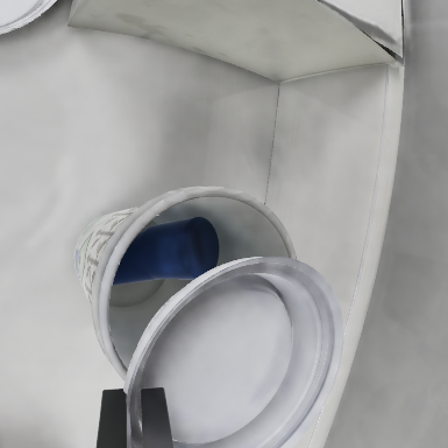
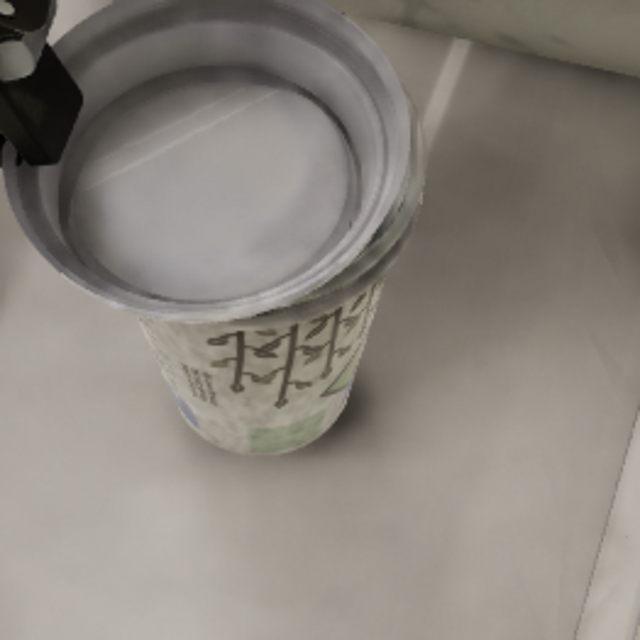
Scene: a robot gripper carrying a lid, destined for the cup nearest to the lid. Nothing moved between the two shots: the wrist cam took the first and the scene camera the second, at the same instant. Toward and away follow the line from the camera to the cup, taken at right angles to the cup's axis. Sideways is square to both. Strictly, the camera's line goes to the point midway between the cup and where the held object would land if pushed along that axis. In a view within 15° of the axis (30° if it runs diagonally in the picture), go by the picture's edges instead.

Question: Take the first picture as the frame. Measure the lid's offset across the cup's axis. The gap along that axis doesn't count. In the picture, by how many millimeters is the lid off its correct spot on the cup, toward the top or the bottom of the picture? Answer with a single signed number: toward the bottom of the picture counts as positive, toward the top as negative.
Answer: +17.8 mm

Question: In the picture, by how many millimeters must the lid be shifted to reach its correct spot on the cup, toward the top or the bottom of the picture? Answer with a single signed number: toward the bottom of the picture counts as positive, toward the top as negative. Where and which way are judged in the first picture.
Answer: -17.8 mm

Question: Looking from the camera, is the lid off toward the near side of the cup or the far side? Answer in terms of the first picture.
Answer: Far side

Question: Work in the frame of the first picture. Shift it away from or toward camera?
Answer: Toward

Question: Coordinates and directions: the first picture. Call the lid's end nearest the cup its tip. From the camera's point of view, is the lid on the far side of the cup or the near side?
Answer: The far side
